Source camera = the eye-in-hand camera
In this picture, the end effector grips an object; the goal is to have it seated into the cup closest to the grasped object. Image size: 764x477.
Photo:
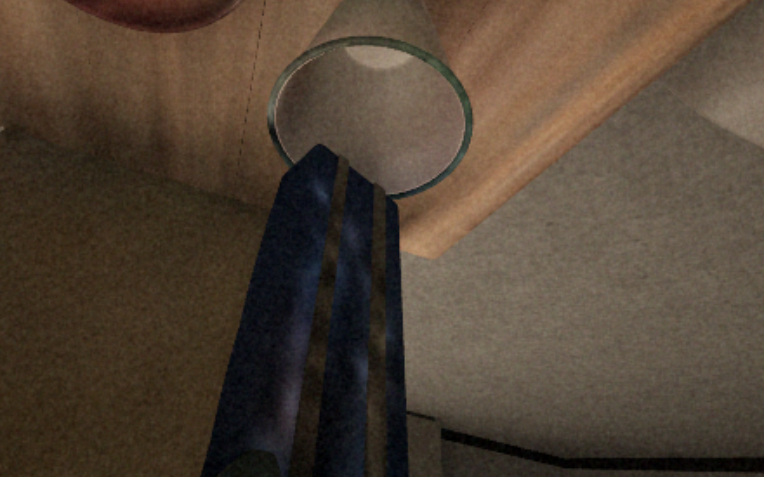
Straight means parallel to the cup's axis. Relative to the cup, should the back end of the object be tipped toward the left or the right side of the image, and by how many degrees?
Toward the left side, 2 degrees
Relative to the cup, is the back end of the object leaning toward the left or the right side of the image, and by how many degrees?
Toward the right side, 2 degrees
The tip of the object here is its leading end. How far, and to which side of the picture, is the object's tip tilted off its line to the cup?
2° to the left
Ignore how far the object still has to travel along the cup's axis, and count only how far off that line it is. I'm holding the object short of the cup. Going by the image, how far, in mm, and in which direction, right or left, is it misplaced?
8 mm, left
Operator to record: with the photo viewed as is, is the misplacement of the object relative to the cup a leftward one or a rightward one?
Leftward
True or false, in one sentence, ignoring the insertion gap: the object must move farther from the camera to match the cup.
False, it must not move farther from the camera.
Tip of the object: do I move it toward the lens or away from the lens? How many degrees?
Toward the lens, 8°
